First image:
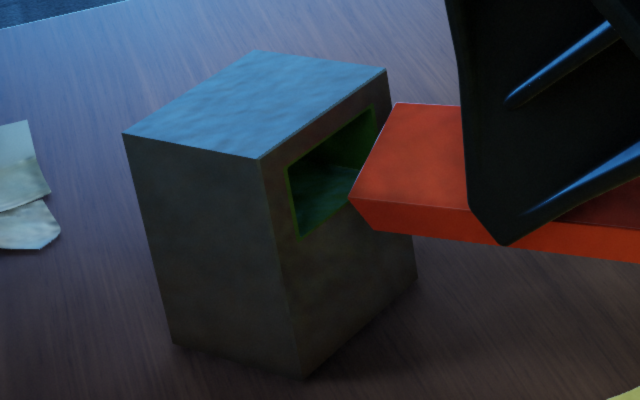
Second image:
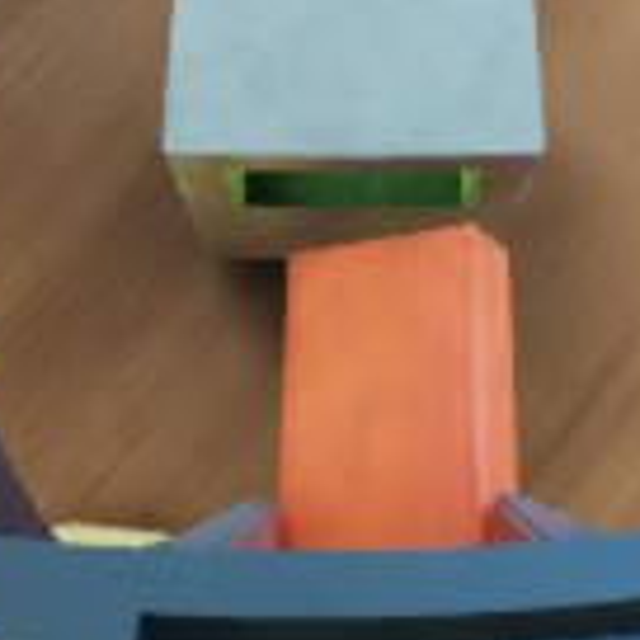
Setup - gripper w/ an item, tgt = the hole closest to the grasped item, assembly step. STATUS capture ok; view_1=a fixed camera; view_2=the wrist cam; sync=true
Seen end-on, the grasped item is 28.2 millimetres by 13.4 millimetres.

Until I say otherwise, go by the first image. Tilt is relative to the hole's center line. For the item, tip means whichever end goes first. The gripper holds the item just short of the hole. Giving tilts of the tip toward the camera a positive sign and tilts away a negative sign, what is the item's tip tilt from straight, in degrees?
-3°

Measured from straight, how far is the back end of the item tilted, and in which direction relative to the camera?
3°, toward the camera

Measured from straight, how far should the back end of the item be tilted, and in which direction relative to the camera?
3°, away from the camera

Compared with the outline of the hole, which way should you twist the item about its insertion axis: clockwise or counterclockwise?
Twist it clockwise.

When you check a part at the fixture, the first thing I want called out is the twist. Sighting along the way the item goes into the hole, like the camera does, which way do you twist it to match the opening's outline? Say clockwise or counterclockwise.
clockwise

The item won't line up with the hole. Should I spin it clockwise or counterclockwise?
Spin it 28° clockwise.

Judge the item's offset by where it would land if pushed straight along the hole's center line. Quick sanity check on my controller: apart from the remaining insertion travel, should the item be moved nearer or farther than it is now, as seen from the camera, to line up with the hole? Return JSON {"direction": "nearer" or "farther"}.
{"direction": "nearer"}

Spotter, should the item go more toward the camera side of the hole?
Yes

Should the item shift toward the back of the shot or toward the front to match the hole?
Toward the front

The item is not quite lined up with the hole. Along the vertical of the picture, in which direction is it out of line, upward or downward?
Upward

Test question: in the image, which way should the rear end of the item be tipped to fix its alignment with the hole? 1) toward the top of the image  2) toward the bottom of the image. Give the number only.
2

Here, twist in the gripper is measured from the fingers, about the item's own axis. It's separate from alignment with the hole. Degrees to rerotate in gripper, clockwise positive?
+26°

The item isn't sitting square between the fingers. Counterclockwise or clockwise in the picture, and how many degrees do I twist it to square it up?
Clockwise, 26°
